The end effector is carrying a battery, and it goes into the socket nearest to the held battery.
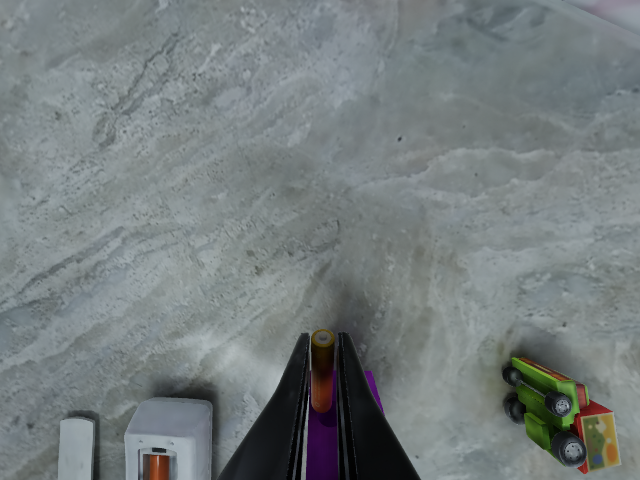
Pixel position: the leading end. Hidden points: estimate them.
(321, 402)
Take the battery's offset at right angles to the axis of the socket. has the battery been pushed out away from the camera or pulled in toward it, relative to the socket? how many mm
pushed out away from the camera, 2.9 mm
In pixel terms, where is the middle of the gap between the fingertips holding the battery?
(322, 343)
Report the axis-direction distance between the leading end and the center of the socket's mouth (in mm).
2.3 mm
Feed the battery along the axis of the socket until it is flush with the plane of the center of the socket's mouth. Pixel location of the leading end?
(321, 406)
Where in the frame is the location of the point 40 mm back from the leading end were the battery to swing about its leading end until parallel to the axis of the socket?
(323, 334)
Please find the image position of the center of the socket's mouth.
(329, 412)
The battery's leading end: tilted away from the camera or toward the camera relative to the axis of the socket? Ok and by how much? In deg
away, 7°
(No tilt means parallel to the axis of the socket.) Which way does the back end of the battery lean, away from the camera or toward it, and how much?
Toward the camera, 7 degrees.
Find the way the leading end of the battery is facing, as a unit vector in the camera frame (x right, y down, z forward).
[-0.01, 0.94, 0.35]
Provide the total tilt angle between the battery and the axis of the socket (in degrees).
7°
